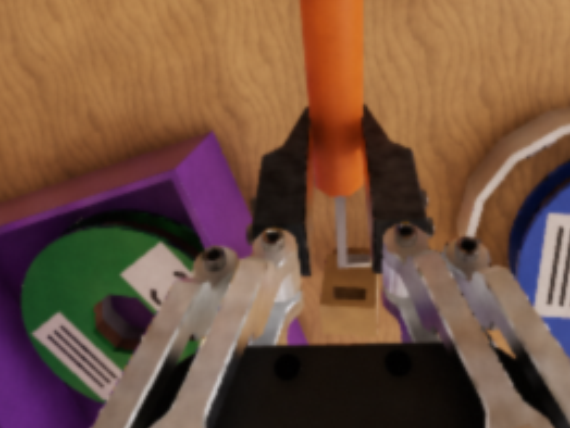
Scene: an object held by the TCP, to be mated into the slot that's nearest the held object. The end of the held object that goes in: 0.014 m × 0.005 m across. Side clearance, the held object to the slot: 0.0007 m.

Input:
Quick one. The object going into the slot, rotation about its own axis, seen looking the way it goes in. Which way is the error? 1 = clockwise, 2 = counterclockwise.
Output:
2
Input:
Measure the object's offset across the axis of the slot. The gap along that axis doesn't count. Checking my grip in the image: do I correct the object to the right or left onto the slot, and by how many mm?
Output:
Left, 3 mm
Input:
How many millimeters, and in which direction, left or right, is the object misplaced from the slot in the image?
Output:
3 mm, right
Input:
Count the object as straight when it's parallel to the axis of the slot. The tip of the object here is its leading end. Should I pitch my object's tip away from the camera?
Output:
No.
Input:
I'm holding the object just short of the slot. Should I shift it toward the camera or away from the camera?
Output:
I should shift it away from the camera.
